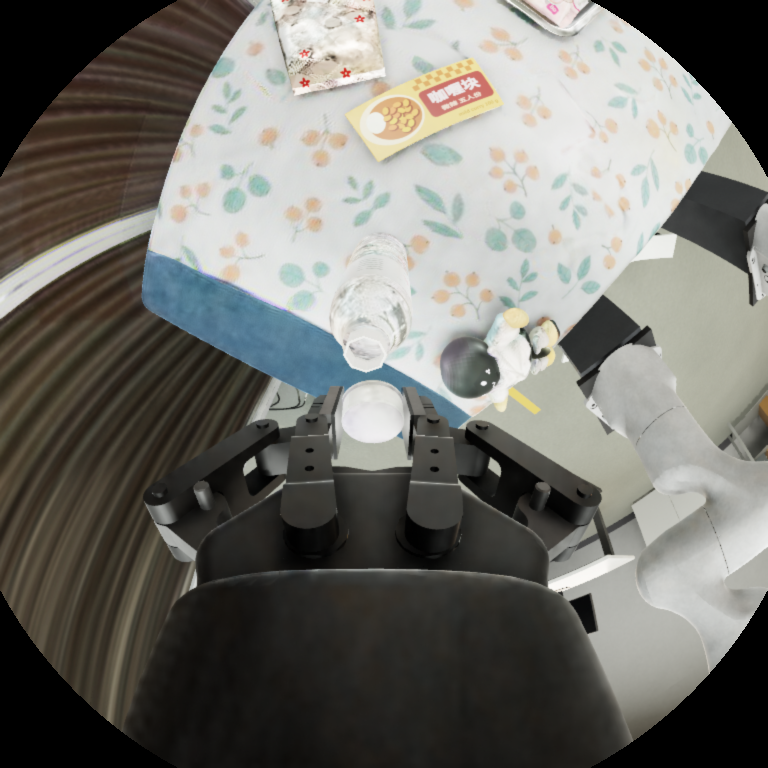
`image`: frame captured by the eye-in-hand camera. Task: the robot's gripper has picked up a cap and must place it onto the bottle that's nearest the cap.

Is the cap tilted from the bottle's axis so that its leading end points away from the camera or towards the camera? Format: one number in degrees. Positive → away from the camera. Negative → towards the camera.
0
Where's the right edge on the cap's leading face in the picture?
(403, 406)
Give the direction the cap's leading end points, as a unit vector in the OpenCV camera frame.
[-0.03, -0.64, 0.77]
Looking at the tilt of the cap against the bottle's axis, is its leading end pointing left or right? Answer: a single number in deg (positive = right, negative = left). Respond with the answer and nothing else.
-3
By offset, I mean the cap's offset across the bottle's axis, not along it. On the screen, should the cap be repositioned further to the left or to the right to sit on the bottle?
It should be repositioned further to the left.
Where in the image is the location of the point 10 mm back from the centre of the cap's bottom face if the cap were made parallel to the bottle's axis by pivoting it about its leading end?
(371, 418)
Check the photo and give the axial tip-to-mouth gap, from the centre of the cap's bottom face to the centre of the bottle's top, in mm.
35 mm
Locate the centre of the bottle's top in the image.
(364, 354)
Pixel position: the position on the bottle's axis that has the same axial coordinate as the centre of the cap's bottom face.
(358, 395)
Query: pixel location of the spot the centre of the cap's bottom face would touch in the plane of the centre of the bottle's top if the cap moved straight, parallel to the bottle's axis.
(376, 363)
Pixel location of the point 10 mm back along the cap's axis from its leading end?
(372, 418)
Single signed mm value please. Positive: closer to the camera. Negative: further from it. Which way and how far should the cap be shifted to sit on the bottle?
5
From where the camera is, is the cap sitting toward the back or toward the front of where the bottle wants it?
back
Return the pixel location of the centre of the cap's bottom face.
(372, 404)
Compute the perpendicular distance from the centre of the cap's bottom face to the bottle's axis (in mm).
9 mm
